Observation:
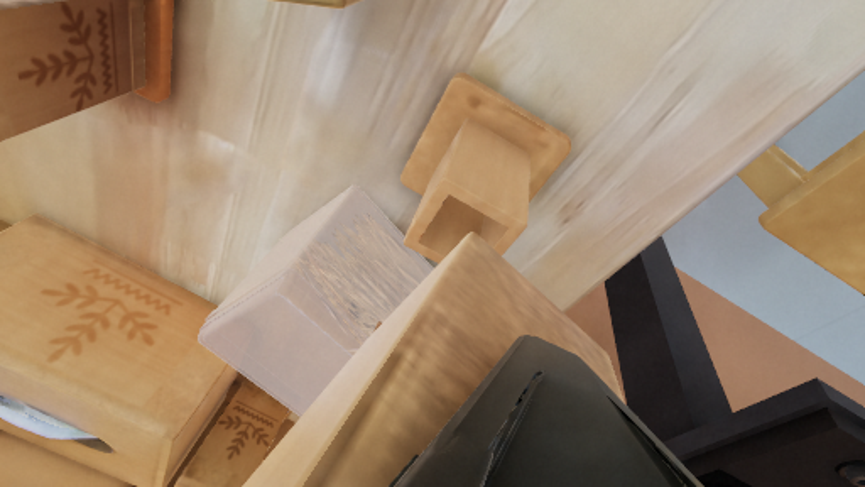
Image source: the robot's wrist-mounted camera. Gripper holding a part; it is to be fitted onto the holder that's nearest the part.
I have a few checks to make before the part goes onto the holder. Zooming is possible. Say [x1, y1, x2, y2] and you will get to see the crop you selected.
[320, 27, 780, 487]
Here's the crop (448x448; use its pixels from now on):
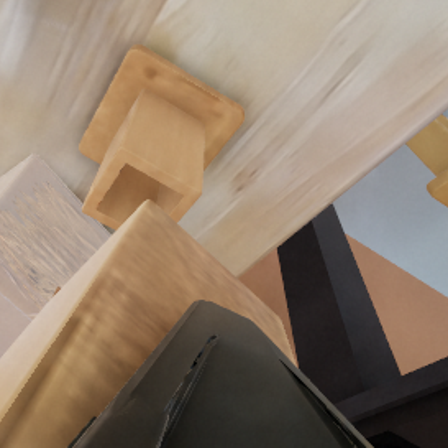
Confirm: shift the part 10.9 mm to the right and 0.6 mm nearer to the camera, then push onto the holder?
Not yet. That move goes the wrong way. Swing the part's tail end 5° to the right and 22° further from the camera, pivoting on its leading end. Roll it 8° anticlockwise, as seen from its tail end. Shift the part 10.9 mm to the left and 0.6 mm nearer to the camera. Then push it straight on.
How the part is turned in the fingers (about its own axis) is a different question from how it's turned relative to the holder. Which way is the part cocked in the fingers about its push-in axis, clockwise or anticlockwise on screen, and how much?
clockwise, 7°
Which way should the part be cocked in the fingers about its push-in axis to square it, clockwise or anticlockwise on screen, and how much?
anticlockwise, 7°
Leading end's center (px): (154, 312)
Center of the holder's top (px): (138, 203)
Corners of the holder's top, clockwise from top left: (119, 144), (204, 193), (153, 252), (78, 212)
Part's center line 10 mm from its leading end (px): (149, 334)
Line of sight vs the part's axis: 29°
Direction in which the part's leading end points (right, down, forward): [0.23, -0.24, 0.94]
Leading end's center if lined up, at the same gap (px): (112, 301)
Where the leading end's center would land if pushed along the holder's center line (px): (169, 211)
